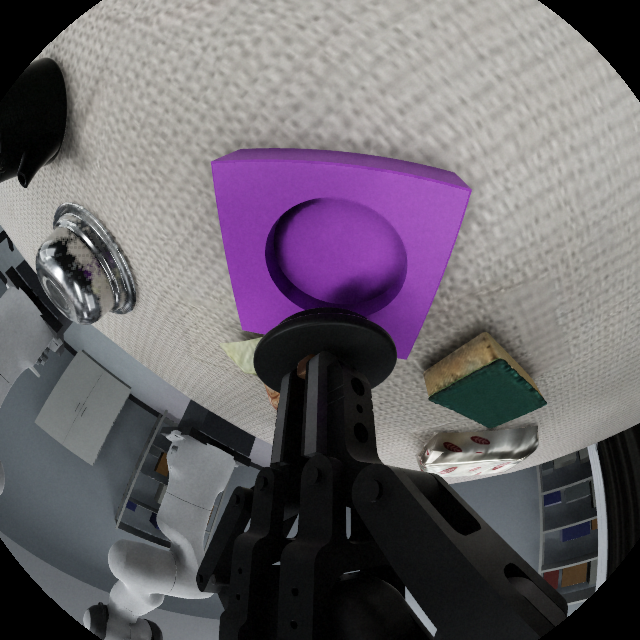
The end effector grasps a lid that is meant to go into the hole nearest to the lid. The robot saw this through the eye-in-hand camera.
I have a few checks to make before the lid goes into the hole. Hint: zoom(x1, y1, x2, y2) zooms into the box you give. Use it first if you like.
zoom(120, 90, 480, 450)
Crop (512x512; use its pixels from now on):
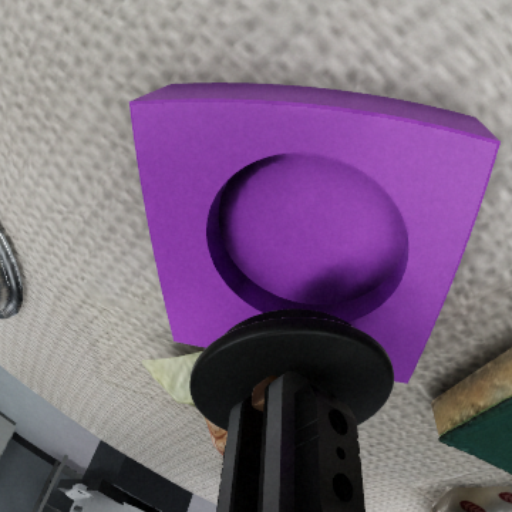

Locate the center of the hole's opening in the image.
[304, 251]

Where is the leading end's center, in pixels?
[290, 364]

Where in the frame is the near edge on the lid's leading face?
[306, 308]

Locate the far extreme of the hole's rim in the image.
[287, 322]

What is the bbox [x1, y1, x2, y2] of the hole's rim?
[207, 153, 408, 325]

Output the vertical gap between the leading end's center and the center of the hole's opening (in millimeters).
22.1

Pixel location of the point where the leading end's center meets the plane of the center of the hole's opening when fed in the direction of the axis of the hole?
[302, 315]

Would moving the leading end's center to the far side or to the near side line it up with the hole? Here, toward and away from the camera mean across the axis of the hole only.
near side

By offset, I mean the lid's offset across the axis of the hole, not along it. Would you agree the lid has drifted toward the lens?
No

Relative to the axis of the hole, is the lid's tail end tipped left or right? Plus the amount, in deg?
14° right

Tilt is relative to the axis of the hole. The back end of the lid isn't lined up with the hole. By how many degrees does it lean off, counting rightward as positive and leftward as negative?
+14°
